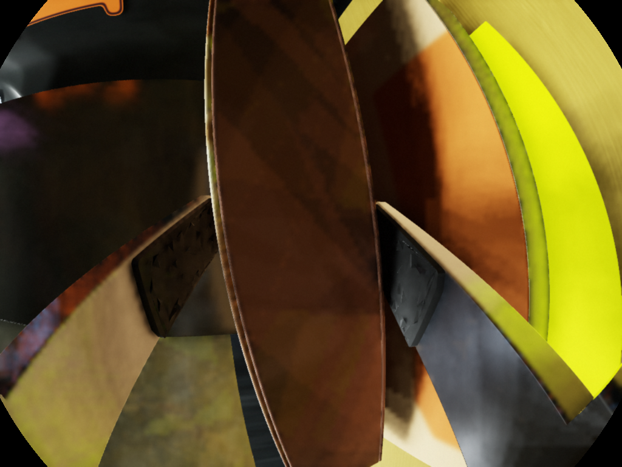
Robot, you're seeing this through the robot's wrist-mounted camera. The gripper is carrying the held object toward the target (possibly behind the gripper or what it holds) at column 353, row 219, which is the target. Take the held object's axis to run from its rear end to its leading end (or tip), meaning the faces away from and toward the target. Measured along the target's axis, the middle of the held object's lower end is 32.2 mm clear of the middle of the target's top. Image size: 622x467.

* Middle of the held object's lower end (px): (281, 176)
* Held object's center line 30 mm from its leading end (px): (230, 182)
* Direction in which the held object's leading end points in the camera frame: [0.92, -0.16, 0.36]
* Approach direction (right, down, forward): [0.91, 0.01, 0.42]
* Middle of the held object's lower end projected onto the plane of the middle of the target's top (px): (330, 181)
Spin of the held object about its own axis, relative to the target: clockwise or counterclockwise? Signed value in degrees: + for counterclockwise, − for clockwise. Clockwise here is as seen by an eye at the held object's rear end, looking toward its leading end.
-11
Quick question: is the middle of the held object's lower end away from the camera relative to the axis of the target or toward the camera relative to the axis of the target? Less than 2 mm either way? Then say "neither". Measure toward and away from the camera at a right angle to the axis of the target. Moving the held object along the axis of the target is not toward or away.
Away
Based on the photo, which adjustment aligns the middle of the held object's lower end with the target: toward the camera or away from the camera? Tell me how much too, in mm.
Toward, 29 mm
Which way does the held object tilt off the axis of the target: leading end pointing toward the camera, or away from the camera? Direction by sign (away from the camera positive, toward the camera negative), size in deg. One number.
-2
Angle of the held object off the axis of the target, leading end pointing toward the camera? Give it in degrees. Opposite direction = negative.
+2
